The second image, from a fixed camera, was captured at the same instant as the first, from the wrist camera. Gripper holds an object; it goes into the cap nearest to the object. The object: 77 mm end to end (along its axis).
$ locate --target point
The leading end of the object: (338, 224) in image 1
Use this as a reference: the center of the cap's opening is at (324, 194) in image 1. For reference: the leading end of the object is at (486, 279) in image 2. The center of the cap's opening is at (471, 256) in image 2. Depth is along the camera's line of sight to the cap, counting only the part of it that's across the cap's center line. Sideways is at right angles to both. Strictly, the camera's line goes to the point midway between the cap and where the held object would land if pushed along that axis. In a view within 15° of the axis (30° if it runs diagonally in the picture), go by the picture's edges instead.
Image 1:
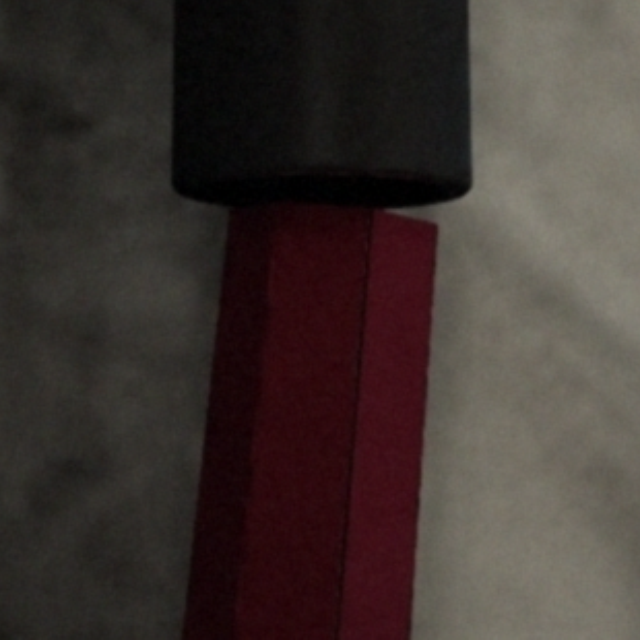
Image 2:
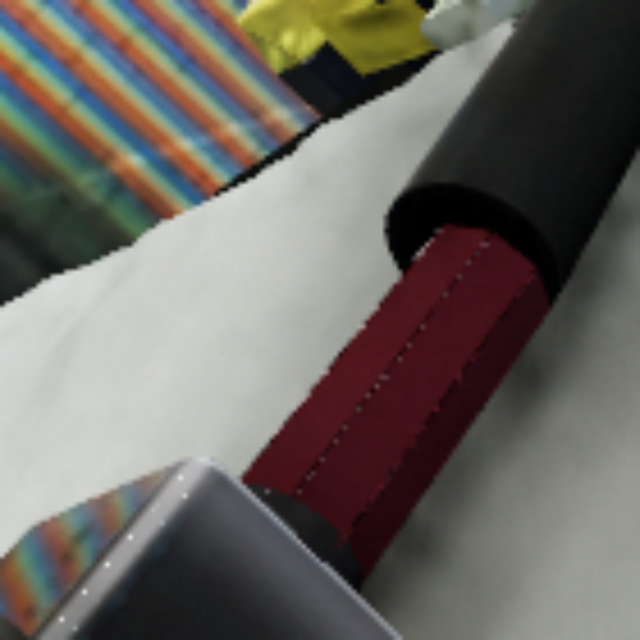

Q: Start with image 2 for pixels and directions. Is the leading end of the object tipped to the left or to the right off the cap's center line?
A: right
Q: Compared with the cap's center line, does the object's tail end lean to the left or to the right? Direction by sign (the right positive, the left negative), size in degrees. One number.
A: -5
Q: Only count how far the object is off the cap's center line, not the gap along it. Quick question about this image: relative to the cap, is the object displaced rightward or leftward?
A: It's displaced rightward.
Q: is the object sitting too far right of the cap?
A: yes
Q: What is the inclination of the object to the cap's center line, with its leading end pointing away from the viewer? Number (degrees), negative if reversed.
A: -4
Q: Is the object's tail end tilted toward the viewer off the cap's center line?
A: no
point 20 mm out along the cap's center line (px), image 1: (324, 555)
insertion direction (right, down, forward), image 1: [-0.01, -1.00, 0.10]
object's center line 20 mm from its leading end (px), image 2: (352, 458)
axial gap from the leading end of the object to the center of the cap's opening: 1.5 mm
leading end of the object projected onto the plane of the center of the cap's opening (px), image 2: (493, 267)
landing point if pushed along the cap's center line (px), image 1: (338, 198)
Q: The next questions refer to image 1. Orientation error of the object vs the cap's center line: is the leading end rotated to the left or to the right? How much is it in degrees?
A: 5° right
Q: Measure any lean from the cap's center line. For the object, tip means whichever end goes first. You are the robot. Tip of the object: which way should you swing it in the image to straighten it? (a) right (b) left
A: b
